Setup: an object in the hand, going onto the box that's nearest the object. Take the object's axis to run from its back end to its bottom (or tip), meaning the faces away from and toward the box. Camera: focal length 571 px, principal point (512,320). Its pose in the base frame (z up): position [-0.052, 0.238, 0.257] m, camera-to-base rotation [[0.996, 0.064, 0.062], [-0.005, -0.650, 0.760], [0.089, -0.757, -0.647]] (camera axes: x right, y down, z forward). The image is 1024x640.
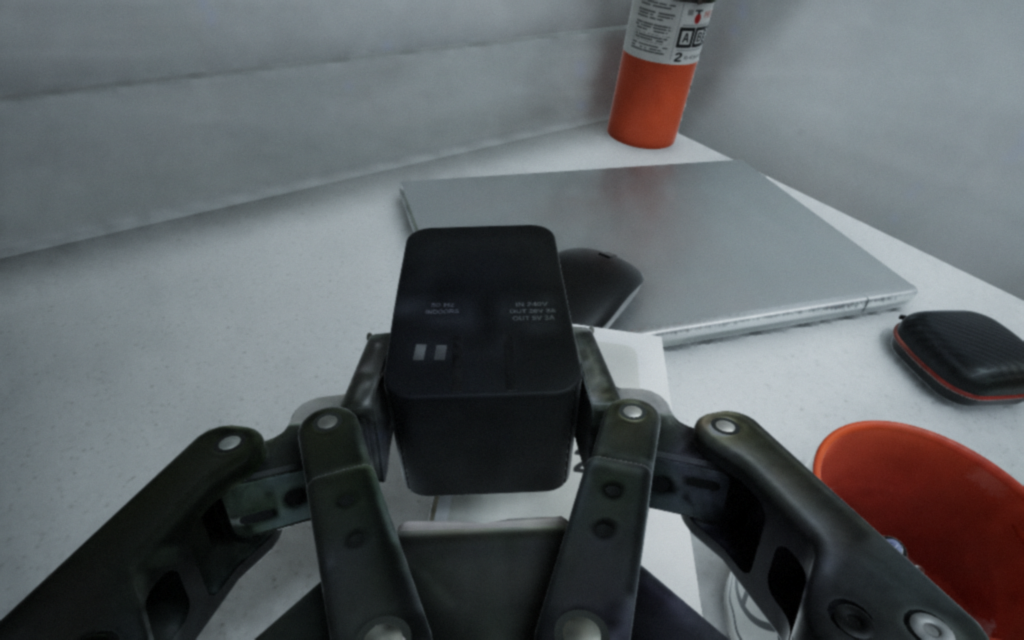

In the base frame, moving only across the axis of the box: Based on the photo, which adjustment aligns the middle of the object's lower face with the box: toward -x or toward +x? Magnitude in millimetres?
30.6 mm +x
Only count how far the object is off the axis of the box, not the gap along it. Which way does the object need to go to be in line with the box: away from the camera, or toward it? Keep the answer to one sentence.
It needs to go away from the camera.
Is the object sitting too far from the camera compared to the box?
No
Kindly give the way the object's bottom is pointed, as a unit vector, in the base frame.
[0.08, 0.00, -1.00]
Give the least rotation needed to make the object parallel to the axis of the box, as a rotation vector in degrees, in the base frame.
[0, 5, 0]
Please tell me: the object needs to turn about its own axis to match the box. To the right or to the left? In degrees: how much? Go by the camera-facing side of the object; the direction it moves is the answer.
9° left
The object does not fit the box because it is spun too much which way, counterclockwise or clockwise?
counterclockwise
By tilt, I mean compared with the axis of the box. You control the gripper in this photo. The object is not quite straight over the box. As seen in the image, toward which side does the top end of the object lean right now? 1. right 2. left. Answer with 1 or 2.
2
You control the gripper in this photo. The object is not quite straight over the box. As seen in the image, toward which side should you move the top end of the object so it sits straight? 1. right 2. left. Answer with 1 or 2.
1
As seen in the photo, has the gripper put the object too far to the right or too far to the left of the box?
It has put it too far to the left.
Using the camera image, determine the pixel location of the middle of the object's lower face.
(485,393)
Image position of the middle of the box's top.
(564,436)
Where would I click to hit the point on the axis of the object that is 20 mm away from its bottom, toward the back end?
(483,348)
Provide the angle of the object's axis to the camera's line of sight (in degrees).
42
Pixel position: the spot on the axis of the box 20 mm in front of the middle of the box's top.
(573,400)
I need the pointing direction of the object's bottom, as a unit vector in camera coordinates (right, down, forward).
[0.00, 0.76, 0.65]
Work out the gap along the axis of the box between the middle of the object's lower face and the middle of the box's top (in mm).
28.7
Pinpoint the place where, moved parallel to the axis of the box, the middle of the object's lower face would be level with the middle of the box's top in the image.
(480,447)
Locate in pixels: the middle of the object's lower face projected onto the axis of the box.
(577,383)
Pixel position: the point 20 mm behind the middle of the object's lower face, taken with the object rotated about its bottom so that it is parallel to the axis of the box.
(489,348)
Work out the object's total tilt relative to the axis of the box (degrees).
5
